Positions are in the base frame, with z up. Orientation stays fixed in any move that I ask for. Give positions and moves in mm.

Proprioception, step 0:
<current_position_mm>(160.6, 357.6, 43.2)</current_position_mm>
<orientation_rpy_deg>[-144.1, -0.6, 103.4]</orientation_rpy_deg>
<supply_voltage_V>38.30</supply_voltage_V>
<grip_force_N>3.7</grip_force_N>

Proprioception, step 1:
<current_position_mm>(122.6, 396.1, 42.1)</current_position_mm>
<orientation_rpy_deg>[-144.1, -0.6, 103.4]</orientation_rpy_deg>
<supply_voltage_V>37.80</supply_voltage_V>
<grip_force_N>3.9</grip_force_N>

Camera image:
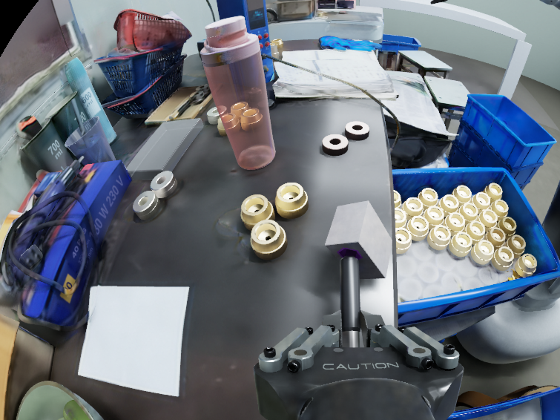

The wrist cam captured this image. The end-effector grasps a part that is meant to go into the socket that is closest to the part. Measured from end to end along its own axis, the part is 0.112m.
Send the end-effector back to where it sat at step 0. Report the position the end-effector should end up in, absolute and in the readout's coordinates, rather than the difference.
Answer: (160.6, 357.6, 43.2)
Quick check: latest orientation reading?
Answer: [-144.1, -0.6, 103.4]
